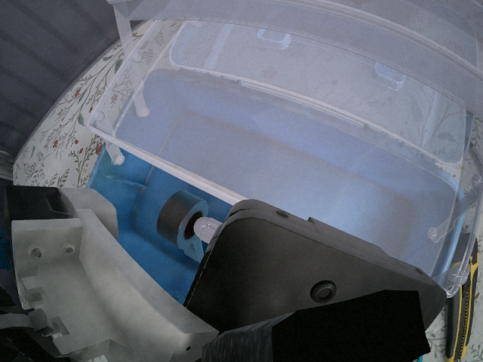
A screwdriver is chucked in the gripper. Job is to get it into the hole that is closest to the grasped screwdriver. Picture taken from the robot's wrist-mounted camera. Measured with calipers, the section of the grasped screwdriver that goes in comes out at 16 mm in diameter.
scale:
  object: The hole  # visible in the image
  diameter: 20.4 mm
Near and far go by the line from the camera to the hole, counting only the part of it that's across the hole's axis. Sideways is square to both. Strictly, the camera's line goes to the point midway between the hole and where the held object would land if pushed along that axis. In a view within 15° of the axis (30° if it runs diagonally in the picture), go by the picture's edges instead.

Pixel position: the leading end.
(195, 223)
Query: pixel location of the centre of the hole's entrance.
(193, 225)
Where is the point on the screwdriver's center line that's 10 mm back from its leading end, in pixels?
(208, 229)
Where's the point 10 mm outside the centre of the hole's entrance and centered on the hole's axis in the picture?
(205, 232)
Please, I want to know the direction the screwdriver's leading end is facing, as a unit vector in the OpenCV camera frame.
[-0.90, -0.42, 0.11]
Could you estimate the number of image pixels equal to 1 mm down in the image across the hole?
1.5
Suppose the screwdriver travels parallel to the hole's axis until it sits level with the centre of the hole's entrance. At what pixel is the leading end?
(193, 221)
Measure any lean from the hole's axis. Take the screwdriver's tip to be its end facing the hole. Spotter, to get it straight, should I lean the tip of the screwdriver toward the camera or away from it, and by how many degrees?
Away from the camera, 10°
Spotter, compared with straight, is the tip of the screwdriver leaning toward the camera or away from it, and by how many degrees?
Toward the camera, 10°
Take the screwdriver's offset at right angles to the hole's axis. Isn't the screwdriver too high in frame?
Yes
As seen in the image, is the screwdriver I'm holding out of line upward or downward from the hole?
upward
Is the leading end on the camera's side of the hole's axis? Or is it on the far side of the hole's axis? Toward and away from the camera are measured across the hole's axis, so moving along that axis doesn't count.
camera's side
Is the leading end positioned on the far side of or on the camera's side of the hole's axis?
camera's side
